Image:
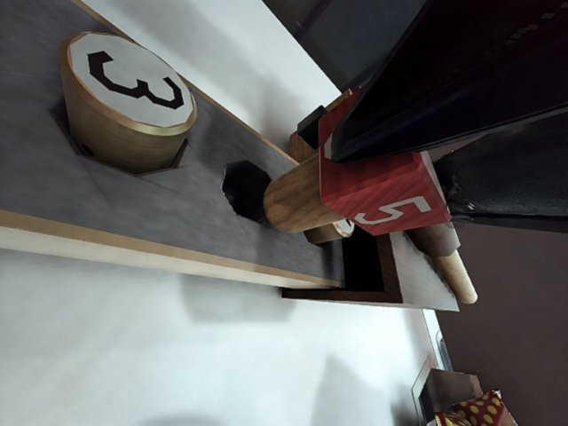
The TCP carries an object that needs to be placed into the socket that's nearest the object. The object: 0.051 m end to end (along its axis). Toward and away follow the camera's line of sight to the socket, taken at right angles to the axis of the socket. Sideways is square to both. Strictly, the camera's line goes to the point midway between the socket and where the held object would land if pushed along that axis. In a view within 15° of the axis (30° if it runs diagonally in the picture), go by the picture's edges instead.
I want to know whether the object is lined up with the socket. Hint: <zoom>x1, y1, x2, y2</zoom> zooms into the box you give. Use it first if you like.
<zoom>190, 60, 450, 320</zoom>
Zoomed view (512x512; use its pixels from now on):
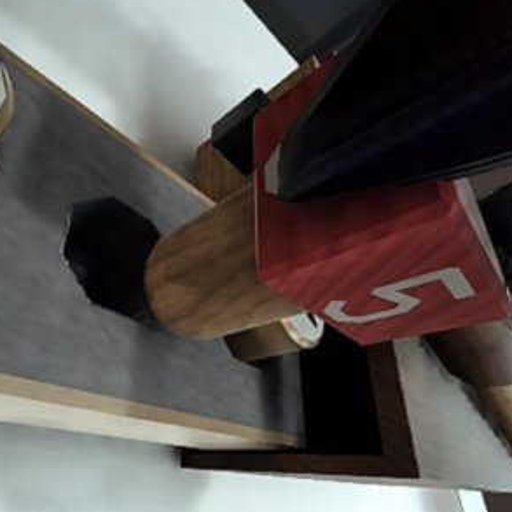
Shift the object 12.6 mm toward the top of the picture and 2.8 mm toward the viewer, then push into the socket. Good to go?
Yes. It's already straight, so go ahead.
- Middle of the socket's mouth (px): (125, 255)
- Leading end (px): (181, 290)
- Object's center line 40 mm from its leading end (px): (368, 209)
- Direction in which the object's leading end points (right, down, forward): [-0.69, 0.27, 0.67]
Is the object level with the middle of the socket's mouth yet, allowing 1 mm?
No
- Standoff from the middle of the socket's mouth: 7.4 mm
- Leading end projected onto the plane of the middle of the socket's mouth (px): (159, 299)
